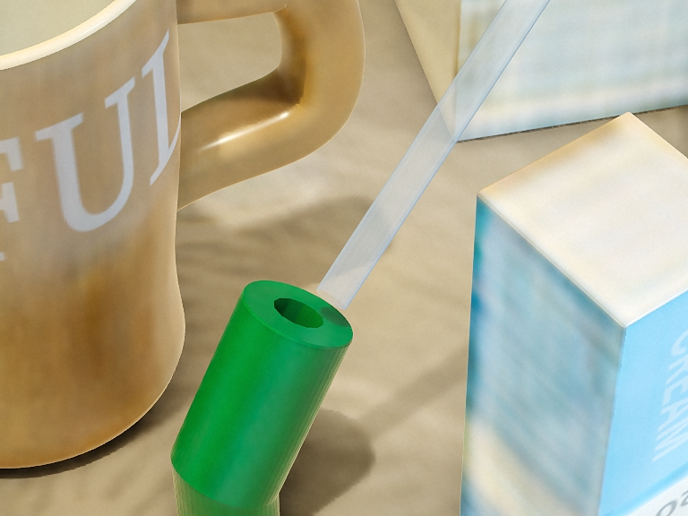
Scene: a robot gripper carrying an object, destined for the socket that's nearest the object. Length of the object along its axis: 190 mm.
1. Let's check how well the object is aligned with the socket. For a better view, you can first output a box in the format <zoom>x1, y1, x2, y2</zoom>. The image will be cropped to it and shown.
<zoom>250, 160, 460, 370</zoom>
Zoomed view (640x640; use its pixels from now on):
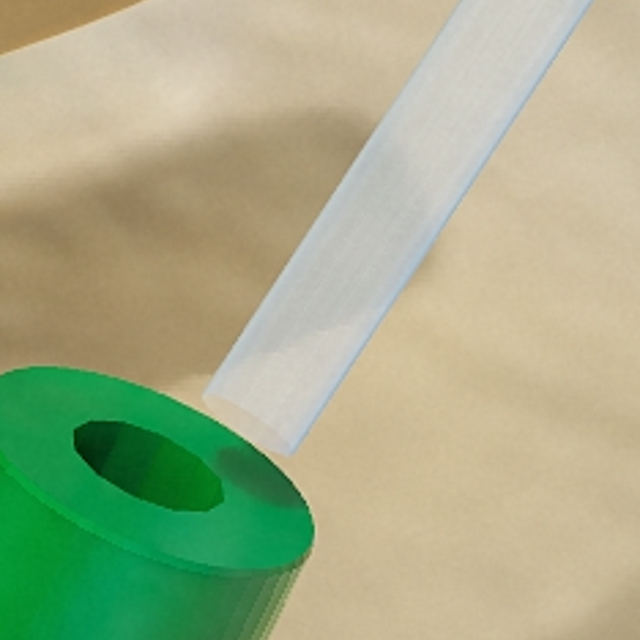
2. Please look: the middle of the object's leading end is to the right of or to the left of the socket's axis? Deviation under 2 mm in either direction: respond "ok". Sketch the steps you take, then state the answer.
Leading end at (247, 424), socket at (148, 465)
Gap along the axis ≈ 4.8 mm
Pushed straight in, it lands at (221, 480)
Its miss has a component of 72.3 px right
Scale that way ≈ 13.89 px/mm
Offset = 72.3 / 13.89 = 5.2 mm
Final answer: Right
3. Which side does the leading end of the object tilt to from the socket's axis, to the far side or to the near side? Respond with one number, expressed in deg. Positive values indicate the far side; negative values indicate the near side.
-11
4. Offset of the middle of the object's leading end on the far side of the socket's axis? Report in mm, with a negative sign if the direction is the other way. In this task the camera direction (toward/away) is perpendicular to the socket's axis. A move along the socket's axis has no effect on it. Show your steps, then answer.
Leading end at (247, 424), socket at (148, 465)
Gap along the axis ≈ 4.8 mm
Pushed straight in, it lands at (221, 480)
Its miss has a component of 17.8 px to the far side
Scale that way ≈ 5.64 px/mm
Offset = 17.8 / 5.64 = 3.2 mm
Final answer: 3.2
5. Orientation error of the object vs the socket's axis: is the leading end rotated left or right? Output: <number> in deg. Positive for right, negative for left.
-8
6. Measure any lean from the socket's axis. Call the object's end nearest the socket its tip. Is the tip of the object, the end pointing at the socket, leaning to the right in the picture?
No
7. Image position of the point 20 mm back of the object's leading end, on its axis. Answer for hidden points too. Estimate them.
(398, 195)
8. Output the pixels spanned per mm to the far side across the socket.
5.7
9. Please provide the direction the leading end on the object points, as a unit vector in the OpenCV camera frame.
[-0.54, 0.82, 0.19]
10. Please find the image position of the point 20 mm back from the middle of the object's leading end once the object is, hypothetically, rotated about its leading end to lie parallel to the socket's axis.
(358, 189)
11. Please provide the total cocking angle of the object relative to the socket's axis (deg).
13
